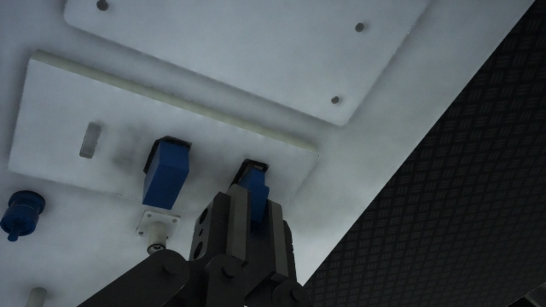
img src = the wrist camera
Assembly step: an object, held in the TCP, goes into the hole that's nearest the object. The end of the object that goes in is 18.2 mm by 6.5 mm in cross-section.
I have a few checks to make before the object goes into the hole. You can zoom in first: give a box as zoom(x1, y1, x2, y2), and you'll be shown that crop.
zoom(190, 140, 290, 240)
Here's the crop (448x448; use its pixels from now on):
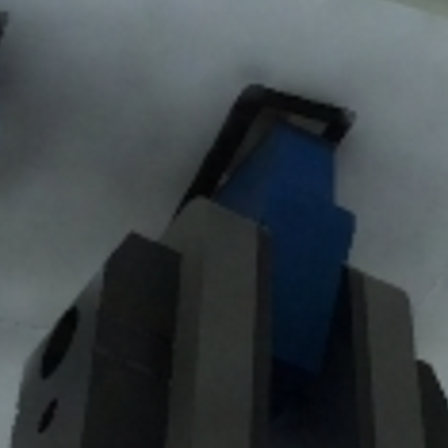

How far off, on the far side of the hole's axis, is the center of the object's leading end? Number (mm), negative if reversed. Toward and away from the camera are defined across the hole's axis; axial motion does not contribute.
-1.5

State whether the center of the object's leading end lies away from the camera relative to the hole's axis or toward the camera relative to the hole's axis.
Toward

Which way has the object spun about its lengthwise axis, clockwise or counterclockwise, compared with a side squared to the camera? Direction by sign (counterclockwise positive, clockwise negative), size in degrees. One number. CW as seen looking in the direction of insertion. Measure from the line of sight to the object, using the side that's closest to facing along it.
-29

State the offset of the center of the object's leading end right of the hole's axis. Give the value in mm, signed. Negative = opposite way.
+0.3

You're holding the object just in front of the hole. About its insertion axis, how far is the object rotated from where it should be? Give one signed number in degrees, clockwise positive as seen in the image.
+6°

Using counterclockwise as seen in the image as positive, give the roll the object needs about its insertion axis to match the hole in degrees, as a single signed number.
6

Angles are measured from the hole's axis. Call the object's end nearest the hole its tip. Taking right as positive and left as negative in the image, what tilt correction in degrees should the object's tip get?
-10°

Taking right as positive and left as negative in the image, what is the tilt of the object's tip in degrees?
10°

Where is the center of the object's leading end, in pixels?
(257, 188)

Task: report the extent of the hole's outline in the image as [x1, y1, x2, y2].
[180, 104, 331, 264]

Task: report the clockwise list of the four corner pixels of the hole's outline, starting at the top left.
(262, 104), (331, 124), (247, 264), (180, 248)

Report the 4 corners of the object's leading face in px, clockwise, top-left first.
(278, 115), (335, 143), (238, 256), (182, 231)

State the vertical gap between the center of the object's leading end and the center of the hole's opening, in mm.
2.0

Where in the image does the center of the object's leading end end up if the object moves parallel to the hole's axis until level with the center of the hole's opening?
(255, 175)
